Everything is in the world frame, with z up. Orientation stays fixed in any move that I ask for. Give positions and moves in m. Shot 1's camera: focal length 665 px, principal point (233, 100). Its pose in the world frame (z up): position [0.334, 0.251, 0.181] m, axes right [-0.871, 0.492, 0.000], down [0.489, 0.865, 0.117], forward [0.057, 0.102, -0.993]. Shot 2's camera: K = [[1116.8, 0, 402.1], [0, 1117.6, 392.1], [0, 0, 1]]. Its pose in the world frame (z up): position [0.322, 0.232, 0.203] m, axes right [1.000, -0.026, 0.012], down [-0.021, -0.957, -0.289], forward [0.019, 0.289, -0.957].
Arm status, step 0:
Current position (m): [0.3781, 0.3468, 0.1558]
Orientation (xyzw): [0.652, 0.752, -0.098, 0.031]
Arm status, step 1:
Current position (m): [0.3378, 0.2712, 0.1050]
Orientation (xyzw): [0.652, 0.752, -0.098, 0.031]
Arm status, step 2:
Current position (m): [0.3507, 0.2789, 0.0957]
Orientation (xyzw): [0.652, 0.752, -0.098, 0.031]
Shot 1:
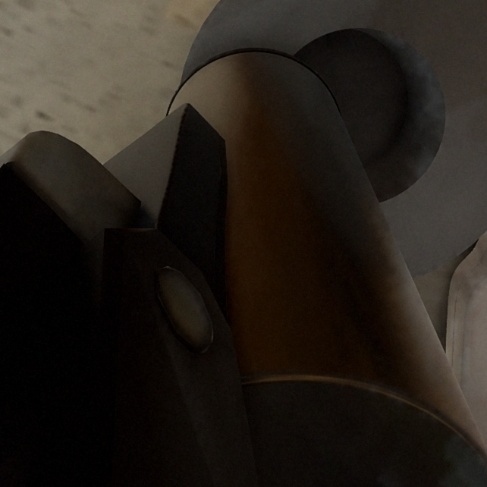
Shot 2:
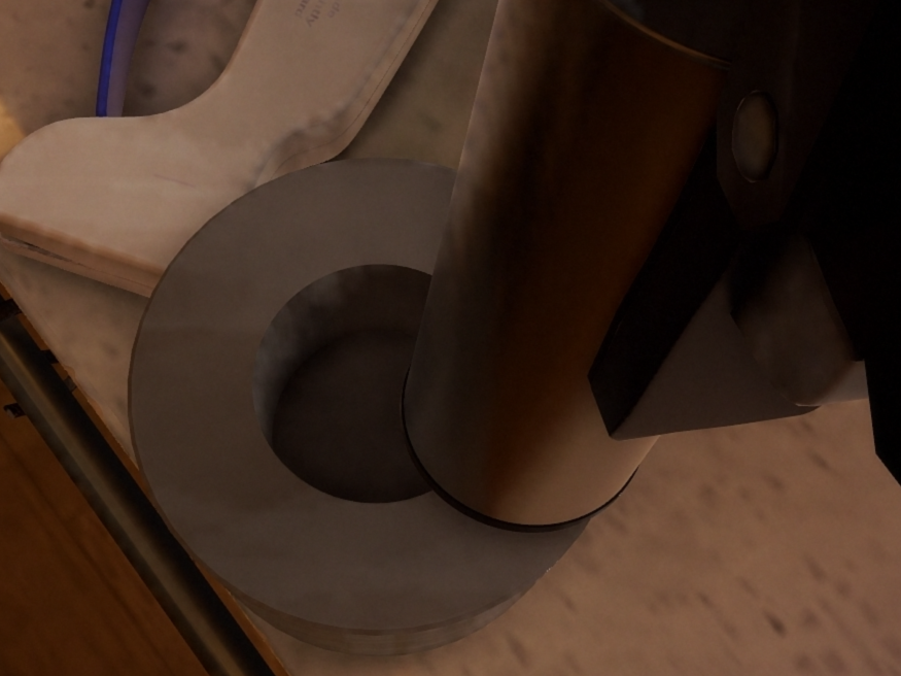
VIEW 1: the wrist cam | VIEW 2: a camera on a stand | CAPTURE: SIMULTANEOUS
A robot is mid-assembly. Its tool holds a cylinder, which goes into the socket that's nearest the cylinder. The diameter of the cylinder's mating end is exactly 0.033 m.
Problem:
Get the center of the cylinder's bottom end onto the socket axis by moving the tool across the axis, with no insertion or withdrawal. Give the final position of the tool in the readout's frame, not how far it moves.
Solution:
[0.3315, 0.2886, 0.0957]
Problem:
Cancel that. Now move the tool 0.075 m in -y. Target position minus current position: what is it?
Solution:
[0.0000, -0.0750, 0.0000]
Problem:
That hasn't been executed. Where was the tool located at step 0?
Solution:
[0.3781, 0.3468, 0.1558]
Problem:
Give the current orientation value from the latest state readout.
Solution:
[0.652, 0.752, -0.098, 0.031]
